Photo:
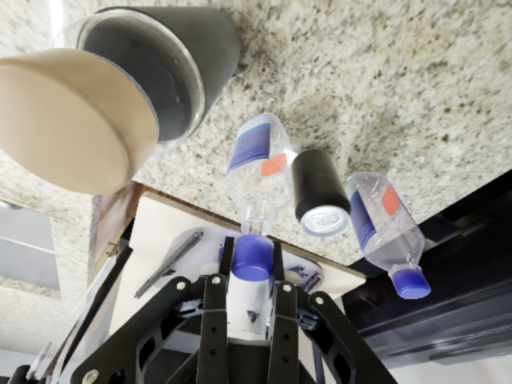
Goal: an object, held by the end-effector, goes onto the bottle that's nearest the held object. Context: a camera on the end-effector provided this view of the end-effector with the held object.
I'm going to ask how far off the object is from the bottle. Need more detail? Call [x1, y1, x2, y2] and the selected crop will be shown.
[200, 190, 300, 290]
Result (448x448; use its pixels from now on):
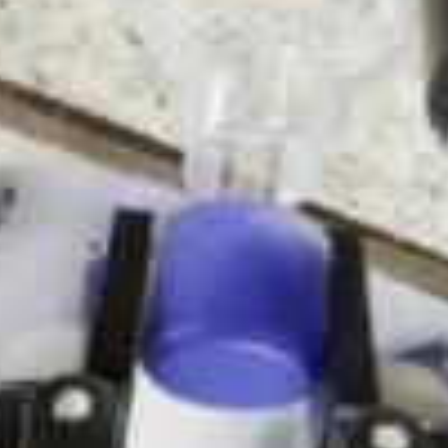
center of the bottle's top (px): (250, 173)
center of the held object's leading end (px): (242, 246)
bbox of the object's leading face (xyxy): [154, 196, 331, 289]
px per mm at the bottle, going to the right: 5.4
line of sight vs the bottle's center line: 51°
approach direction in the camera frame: [0.07, -0.65, 0.75]
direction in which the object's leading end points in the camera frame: [0.08, -0.72, 0.69]
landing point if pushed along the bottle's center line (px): (249, 171)
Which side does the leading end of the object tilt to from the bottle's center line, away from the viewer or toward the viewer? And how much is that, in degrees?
5° toward
